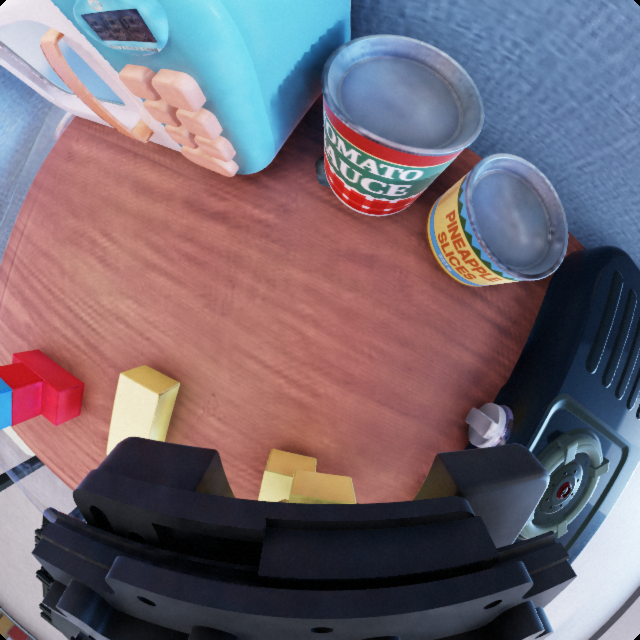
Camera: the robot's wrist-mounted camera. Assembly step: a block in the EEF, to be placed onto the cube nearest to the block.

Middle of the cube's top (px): (285, 497)
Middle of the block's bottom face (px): (318, 495)
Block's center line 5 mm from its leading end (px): (318, 499)
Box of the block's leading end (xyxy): [286, 468, 351, 519]
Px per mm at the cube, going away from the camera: 1.4
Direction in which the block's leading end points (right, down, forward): [0.00, 0.06, 1.00]
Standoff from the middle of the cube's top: 5.3 mm
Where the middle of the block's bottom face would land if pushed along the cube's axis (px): (318, 490)
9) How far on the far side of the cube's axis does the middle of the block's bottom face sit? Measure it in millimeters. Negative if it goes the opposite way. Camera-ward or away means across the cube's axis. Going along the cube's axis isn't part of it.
-6.8
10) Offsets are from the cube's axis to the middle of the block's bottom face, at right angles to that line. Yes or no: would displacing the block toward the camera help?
No
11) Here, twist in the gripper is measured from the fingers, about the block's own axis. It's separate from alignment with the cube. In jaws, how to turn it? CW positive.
-8°
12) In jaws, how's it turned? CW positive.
+8°
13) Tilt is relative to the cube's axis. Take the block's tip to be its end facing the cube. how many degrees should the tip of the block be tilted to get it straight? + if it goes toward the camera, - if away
+6°
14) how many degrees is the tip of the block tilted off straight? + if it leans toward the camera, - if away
-6°
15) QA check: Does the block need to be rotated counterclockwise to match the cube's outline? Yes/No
No
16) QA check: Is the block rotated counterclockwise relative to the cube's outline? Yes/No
Yes
